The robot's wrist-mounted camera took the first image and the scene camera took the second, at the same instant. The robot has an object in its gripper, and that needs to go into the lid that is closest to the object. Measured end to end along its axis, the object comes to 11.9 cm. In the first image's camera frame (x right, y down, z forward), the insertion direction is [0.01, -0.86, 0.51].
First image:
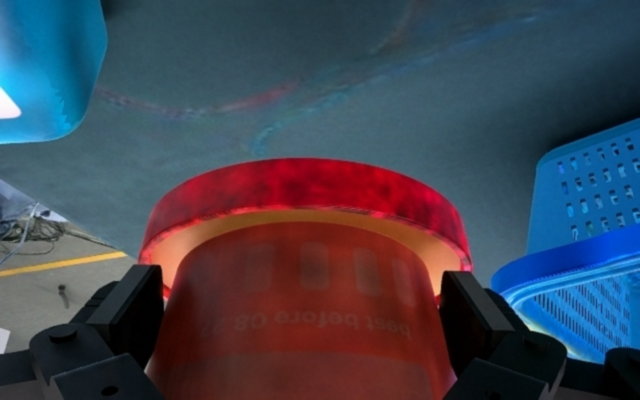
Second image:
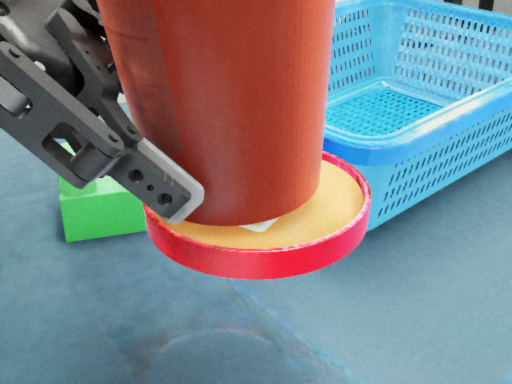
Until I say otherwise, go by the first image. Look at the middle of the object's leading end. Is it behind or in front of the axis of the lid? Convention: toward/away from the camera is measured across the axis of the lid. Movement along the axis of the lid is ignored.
In front
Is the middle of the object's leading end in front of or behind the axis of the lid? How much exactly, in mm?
In front, 10 mm
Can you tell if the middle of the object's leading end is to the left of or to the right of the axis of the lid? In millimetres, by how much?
Left, 1 mm
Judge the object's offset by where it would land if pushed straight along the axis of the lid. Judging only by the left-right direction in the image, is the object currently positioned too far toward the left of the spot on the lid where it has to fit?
Yes
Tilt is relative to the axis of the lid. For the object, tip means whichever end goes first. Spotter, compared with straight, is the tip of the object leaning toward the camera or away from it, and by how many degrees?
Away from the camera, 3.6°
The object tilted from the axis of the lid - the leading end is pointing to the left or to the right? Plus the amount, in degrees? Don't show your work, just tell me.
Left, 0.7°
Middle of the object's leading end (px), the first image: [303, 284]
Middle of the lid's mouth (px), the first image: [306, 285]
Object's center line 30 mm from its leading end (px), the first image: [302, 374]
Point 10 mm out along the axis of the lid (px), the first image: [305, 313]
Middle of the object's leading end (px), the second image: [237, 185]
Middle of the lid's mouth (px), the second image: [256, 189]
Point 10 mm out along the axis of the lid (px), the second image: [256, 171]
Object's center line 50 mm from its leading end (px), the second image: [227, 91]
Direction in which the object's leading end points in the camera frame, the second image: [0.08, 0.88, 0.47]
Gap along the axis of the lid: 3 mm
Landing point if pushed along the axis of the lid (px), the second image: [237, 190]
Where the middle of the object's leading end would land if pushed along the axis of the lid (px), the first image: [303, 275]
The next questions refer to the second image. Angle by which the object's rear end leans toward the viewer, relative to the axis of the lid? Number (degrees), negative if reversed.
-0.6
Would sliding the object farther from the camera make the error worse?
No
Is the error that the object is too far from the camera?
No
